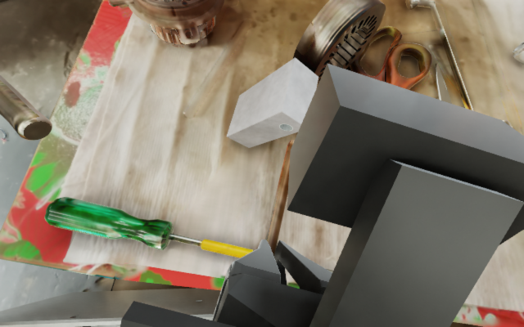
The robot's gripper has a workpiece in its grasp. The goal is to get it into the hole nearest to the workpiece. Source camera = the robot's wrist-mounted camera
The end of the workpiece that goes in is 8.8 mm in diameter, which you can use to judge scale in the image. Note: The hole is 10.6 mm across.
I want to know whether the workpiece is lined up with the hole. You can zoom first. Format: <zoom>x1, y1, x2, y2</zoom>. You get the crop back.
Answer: <zoom>240, 80, 340, 180</zoom>
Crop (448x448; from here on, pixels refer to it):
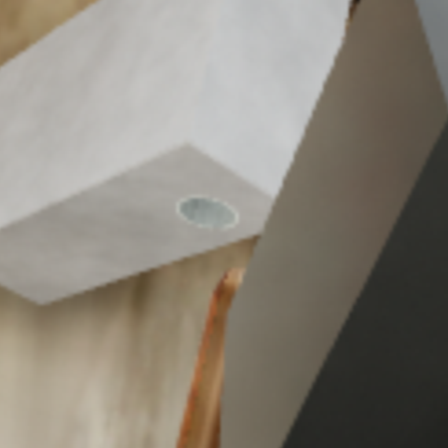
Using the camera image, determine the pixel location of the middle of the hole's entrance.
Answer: [207, 213]
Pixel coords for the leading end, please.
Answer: [241, 276]
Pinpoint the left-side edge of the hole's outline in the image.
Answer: [178, 207]
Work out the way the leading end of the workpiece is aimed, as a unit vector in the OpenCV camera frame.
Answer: [0.24, -0.92, 0.32]
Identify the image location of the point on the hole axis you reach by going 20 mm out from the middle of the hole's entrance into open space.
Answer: [184, 311]
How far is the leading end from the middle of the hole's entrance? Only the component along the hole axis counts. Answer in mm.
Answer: 12.1 mm
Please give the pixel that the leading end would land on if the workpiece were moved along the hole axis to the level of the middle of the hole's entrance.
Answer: [254, 217]
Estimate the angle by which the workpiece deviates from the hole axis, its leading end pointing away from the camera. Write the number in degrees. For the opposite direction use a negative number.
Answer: 0
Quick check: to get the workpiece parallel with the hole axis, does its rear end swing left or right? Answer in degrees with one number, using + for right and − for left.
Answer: 0
